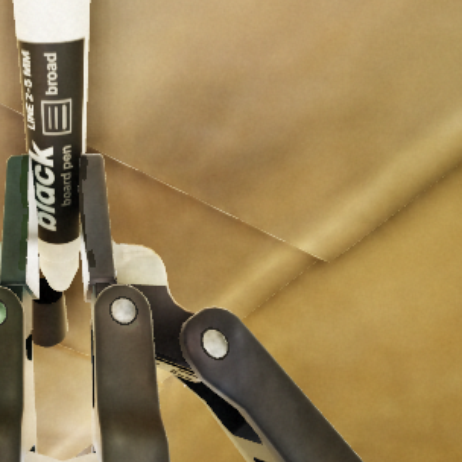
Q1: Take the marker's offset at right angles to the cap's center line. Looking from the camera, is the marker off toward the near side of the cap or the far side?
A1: Near side
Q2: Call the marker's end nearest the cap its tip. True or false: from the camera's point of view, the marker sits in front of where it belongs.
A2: True
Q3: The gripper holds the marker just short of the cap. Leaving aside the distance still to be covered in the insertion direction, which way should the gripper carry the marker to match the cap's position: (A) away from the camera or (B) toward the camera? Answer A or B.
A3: A
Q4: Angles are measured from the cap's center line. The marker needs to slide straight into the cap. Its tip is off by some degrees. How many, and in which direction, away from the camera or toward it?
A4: 4 degrees, away from the camera.
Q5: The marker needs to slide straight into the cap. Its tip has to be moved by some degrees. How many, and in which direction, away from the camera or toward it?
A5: 4 degrees, toward the camera.
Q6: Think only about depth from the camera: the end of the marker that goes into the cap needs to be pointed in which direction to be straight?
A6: Toward the camera
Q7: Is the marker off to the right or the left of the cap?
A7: It's off to the right.
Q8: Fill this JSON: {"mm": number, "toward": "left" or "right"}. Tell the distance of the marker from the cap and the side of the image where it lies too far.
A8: {"mm": 5.9, "toward": "right"}
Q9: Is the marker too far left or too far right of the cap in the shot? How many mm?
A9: Right, 5.9 mm
